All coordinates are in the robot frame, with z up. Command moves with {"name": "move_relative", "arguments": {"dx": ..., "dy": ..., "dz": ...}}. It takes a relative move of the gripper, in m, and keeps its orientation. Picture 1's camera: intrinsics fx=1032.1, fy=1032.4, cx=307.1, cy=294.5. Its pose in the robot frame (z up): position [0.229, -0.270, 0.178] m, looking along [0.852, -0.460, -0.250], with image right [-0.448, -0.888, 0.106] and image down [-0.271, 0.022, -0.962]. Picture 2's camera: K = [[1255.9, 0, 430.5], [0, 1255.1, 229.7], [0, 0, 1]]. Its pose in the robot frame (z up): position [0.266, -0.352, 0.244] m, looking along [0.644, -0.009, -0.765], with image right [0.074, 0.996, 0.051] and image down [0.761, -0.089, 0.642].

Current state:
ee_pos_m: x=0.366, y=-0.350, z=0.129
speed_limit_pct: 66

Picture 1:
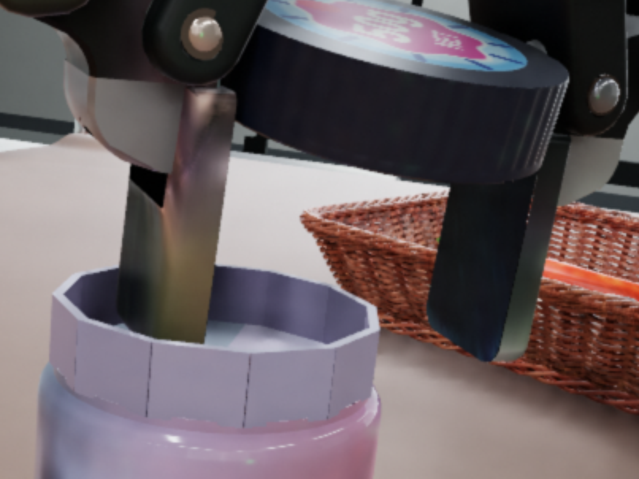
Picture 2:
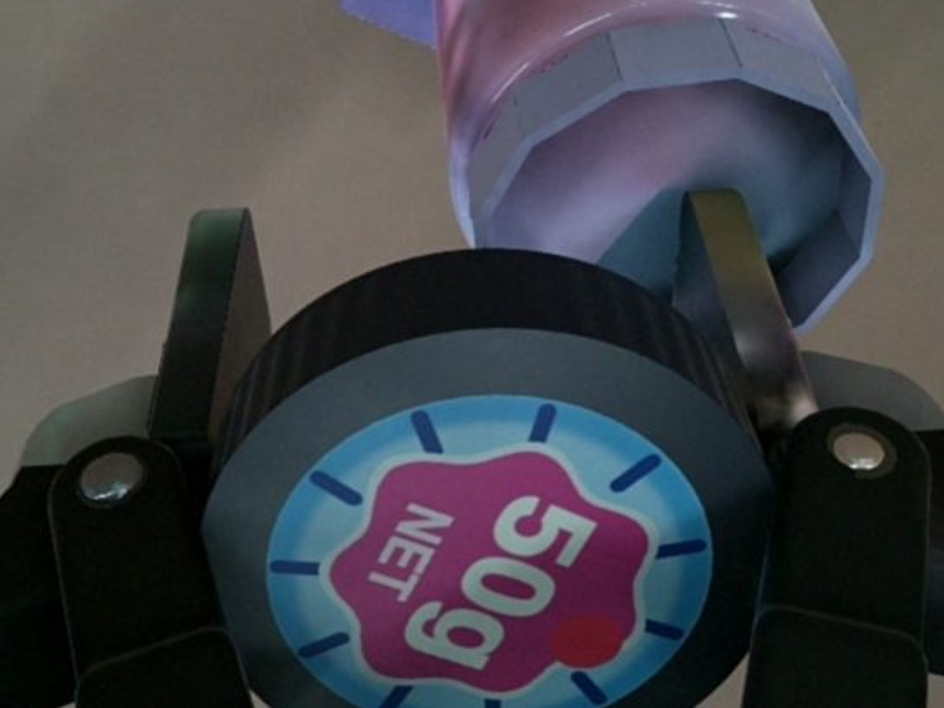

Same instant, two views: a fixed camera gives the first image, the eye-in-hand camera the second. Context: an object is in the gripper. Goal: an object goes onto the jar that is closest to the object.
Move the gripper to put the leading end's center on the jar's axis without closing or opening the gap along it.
{"name": "move_relative", "arguments": {"dx": -0.005, "dy": 0.024, "dz": 0.000}}
